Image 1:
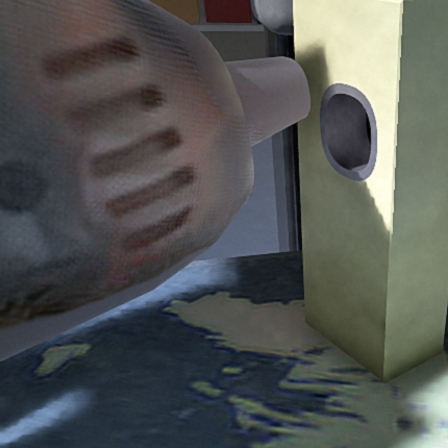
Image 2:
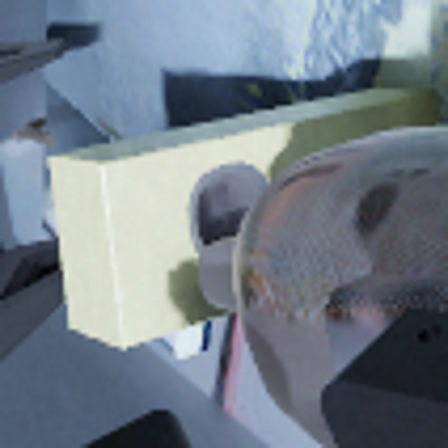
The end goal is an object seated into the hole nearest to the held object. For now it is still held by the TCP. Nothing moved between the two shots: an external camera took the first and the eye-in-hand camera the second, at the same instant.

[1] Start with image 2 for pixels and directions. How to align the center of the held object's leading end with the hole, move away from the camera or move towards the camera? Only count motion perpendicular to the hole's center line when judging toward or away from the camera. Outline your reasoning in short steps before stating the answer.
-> Image 2: leading end at (224, 272), hole at (231, 213)
Image 1: leading end at (290, 88), hole at (347, 133)
Let g be the gap along the axis, d the offset away from image 2's camera, and s the offset downward in image 2
s ≈ 14.3 mm
In image 2 it looks 1.1 mm out along the axis: 0.58 g + 0.81 d - 0.03 s = 1.1
In image 1 it looks -14.2 mm across the axis (down is positive): 0.73 d - 0.68 s = -14.2
Solving: g = 11.2 mm, d = -6.1 mm
=> Away
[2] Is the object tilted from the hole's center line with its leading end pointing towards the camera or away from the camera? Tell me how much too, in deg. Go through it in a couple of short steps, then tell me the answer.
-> Leading end at (224, 272)
50 mm back along its center line: (378, 281)
If it were straight, that would be at (360, 307)
The difference has a component of 13.5 px away from the camera
At about 3.5 px/mm, that's 13.5 / 3.5 = 3.9 mm
Its back end leans asin(3.9 / 50) = 4° that way, so its leading end points towards the camera
=> Towards, 4 degrees
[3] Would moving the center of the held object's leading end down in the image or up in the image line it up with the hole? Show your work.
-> Leading end at (224, 272), hole at (231, 213)
Gap along the axis ≈ 11.0 mm
Pushed straight in, it lands at (199, 265)
Its miss has a component of 57.4 px down in the image
Scale that way ≈ 4.01 px/mm
Offset = 57.4 / 4.01 = 14.3 mm
=> Up
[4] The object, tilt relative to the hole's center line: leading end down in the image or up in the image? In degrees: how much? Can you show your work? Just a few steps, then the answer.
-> Leading end at (224, 272)
50 mm back along its center line: (378, 281)
If it were straight, that would be at (360, 307)
The difference has a component of 29.2 px up in the image
At about 4.82 px/mm, that's 29.2 / 4.82 = 6.1 mm
Its back end leans asin(6.1 / 50) = 7° that way, so its leading end points down in the image
=> Down, 7 degrees
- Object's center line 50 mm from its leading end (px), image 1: (112, 142)
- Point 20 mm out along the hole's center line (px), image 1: (286, 144)
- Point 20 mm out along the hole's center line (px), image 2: (278, 223)
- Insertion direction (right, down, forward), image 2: [-0.60, -0.01, 0.80]
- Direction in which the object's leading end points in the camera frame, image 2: [-0.68, 0.09, 0.73]
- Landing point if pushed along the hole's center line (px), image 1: (323, 84)
